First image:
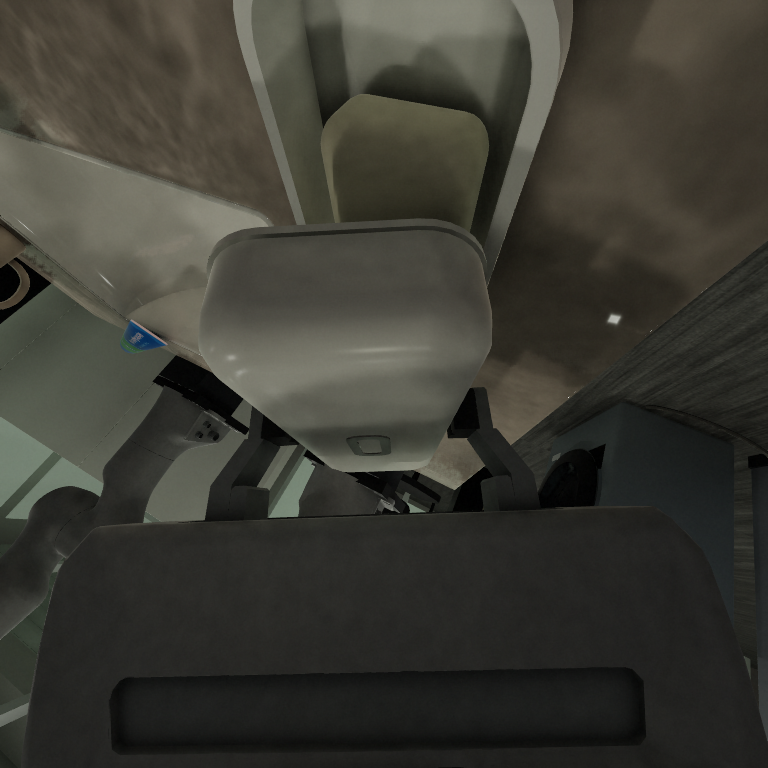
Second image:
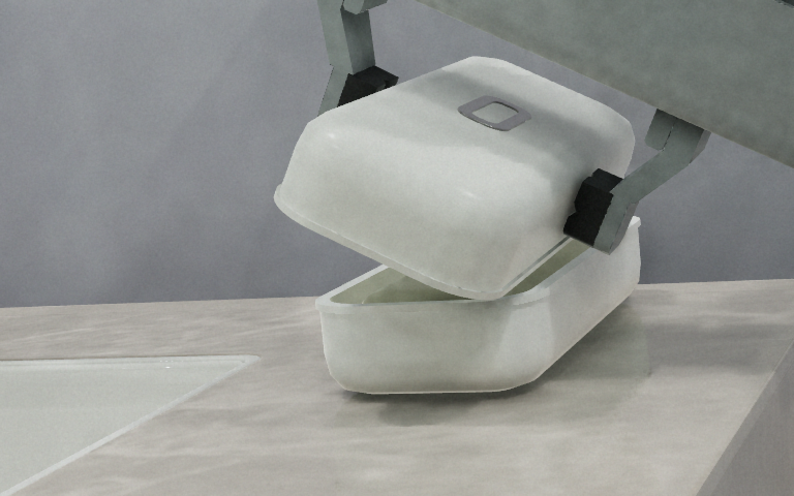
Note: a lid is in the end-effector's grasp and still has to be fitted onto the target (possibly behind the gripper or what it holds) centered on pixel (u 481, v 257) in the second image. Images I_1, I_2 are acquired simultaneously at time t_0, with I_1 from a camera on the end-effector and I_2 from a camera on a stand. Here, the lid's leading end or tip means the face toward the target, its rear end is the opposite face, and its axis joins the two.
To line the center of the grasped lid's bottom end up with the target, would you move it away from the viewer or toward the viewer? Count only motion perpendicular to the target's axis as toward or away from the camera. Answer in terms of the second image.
Away

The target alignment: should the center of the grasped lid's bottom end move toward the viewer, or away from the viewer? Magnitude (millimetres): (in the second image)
Away, 17.0 mm

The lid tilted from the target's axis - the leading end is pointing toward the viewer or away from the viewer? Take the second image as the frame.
Away

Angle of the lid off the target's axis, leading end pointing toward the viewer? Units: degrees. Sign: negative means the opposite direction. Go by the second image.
-12

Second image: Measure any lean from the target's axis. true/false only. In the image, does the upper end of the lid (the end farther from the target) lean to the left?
false
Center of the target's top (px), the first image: (386, 322)
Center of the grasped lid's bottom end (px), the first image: (369, 383)
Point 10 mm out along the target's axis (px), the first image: (375, 341)
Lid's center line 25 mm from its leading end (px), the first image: (370, 441)
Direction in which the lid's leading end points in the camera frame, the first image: [-0.03, -0.91, 0.40]
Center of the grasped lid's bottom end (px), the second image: (462, 198)
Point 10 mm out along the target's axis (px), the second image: (478, 224)
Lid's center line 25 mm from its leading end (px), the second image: (492, 119)
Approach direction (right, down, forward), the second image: [0.10, 0.99, 0.14]
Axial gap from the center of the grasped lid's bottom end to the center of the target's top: 20.3 mm
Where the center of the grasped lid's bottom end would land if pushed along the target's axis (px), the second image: (468, 267)
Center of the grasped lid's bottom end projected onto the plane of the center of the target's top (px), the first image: (390, 347)

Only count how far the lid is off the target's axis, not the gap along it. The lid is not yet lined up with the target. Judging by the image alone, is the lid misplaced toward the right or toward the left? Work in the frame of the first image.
Toward the right

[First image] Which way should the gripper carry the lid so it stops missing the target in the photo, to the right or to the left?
It should carry it to the left.
